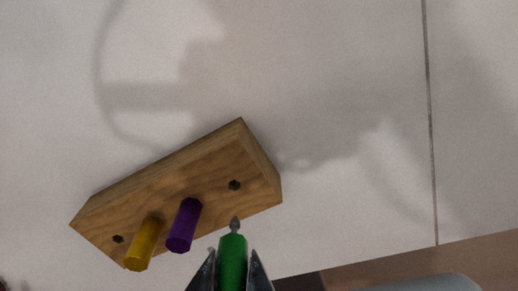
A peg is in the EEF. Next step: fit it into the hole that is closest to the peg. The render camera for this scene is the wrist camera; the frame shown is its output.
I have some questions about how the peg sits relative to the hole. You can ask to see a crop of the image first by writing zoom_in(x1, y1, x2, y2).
zoom_in(180, 140, 320, 280)
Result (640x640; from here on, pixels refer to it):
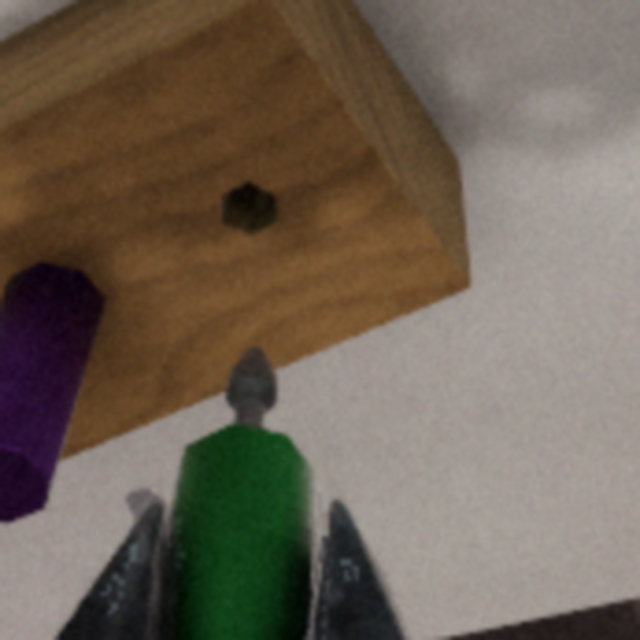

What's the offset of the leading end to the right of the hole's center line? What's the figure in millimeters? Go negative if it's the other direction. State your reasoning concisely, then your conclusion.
Leading end at (255, 352), hole at (248, 209)
Gap along the axis ≈ 20.8 mm
Pushed straight in, it lands at (270, 214)
Its miss has a component of 21.6 px to the right
Scale that way ≈ 9.21 px/mm
Offset = 21.6 / 9.21 = 2.3 mm
Answer: 2.3

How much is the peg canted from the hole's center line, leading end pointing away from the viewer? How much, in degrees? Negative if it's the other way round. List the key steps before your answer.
If it were straight, the peg would be seen about 45° from end-on
It's seen about 39° from end-on
Its back end leans 45 - 39 = 6° toward the viewer, so its leading end points away from the viewer
Answer: 6

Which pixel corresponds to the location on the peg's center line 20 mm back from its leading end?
(241, 511)

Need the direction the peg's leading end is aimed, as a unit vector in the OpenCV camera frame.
[-0.02, -0.42, 0.91]
